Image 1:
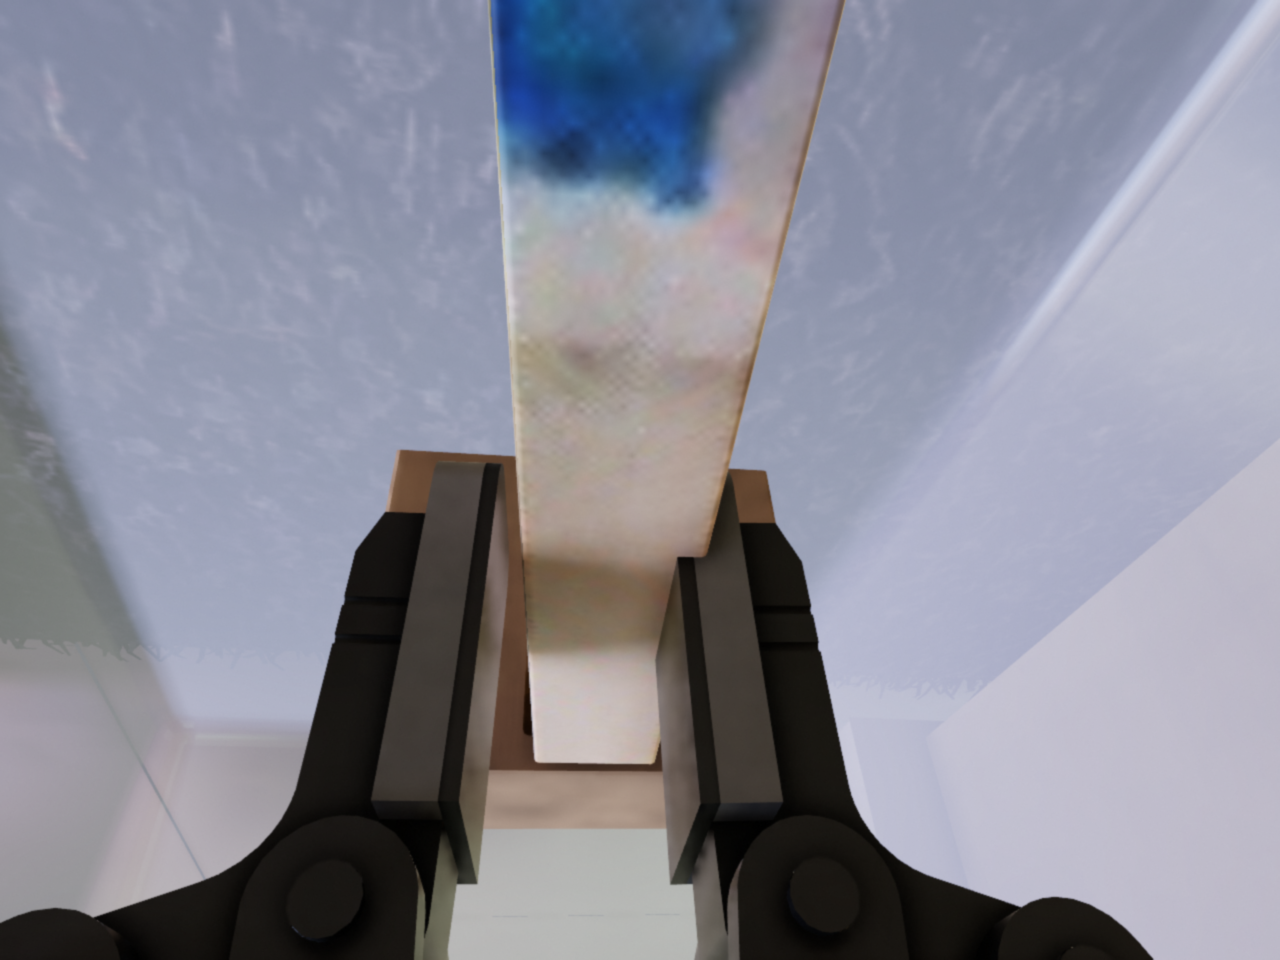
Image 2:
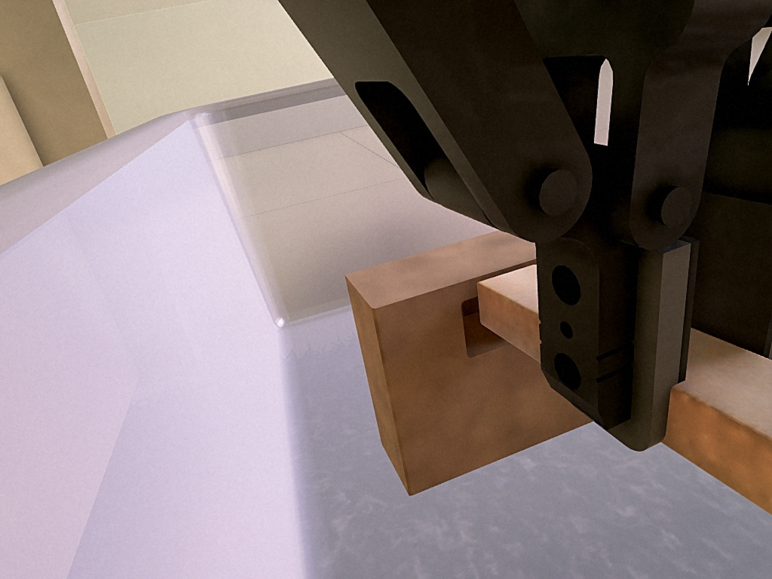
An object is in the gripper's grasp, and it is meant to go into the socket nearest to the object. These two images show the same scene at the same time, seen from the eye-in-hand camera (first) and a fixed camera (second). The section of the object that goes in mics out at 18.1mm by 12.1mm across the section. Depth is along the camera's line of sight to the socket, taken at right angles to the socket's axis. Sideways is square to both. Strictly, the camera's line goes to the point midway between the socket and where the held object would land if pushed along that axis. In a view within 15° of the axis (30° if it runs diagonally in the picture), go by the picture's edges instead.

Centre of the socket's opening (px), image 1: (598, 684)
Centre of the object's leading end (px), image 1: (595, 726)
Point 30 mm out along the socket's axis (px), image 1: (620, 582)
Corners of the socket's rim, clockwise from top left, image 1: (527, 634), (666, 638), (673, 737), (522, 735)
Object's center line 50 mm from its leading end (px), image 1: (614, 541)
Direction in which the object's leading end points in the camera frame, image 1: [-0.08, 0.62, 0.78]
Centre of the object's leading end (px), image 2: (507, 293)
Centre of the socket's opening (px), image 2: (503, 318)
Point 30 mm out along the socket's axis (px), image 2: (575, 371)
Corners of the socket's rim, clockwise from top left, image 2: (460, 301), (538, 276), (541, 332), (467, 358)
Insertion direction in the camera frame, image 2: [-0.33, -0.34, 0.88]
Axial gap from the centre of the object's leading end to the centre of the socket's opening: 2 mm
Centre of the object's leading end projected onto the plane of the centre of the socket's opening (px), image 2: (503, 290)
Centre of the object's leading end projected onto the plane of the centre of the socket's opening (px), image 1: (594, 731)

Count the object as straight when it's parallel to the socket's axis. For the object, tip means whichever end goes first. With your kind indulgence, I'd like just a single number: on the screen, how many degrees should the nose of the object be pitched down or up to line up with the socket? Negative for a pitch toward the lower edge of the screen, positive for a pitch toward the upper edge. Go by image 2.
+3.3°

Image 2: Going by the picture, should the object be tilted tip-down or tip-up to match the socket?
tip-up

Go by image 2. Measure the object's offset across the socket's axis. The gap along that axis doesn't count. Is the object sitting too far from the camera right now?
No

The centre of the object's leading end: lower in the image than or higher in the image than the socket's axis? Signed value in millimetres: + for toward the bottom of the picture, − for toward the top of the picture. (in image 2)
-6

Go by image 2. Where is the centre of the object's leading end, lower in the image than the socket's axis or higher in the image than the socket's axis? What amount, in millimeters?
Higher, 6 mm

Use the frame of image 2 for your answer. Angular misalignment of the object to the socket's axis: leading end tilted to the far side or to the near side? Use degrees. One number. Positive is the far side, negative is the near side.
-1.3

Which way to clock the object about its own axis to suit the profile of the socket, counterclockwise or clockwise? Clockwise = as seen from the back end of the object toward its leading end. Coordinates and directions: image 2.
Counterclockwise

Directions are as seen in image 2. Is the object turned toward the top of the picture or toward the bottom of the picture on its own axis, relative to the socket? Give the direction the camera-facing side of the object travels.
Up
